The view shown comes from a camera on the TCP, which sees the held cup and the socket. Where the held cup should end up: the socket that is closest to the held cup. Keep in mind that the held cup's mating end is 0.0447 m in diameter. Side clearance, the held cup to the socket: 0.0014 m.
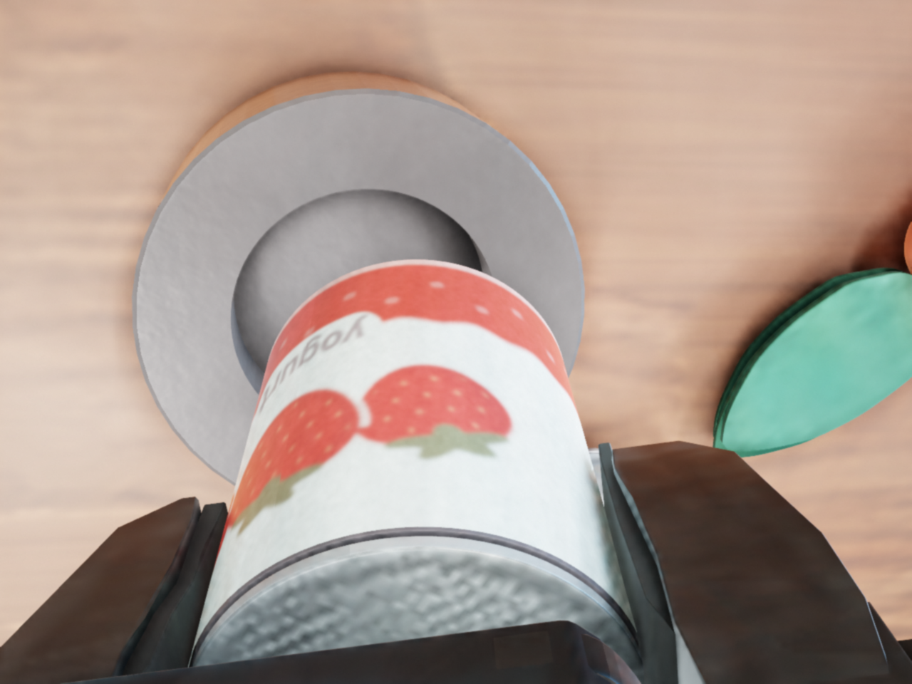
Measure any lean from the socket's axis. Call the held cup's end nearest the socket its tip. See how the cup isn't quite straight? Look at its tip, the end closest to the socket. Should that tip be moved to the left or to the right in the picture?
Left

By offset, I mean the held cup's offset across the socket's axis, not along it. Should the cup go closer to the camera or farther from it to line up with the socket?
Closer

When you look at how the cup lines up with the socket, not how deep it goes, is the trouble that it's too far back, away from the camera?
Yes

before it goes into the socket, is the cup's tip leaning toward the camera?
yes

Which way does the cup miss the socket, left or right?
right
